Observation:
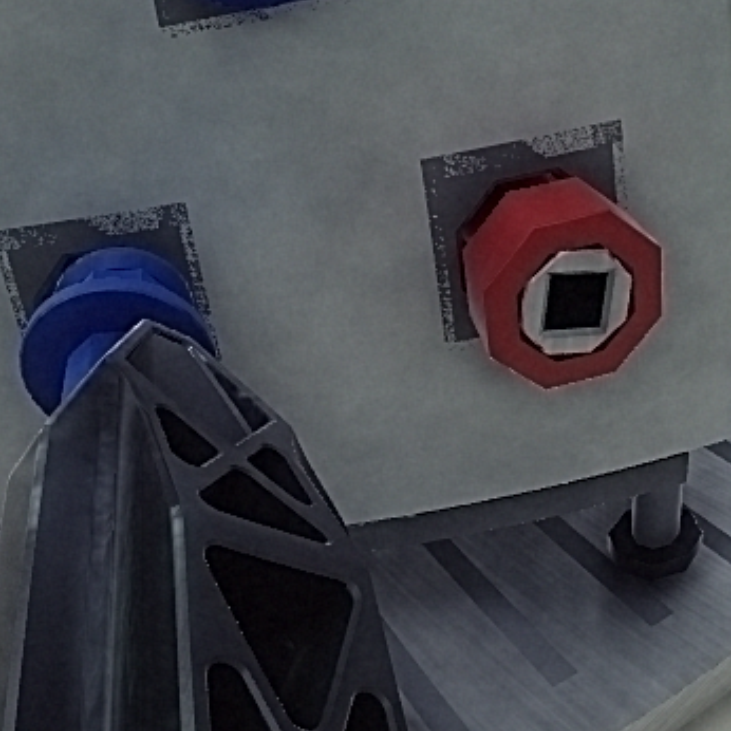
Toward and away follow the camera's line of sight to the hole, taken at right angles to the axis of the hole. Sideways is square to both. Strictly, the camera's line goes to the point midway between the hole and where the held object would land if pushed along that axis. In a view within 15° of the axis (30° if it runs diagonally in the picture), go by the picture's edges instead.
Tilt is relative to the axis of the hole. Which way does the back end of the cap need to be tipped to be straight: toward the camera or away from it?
The back end needs to be tipped toward the camera.
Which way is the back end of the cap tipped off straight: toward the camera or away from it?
The back end is tipped away from the camera.
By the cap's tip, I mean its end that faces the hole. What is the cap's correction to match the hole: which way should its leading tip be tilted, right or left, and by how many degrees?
Right, 8 degrees
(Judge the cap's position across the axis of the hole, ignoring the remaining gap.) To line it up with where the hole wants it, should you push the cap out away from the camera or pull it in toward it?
Push out
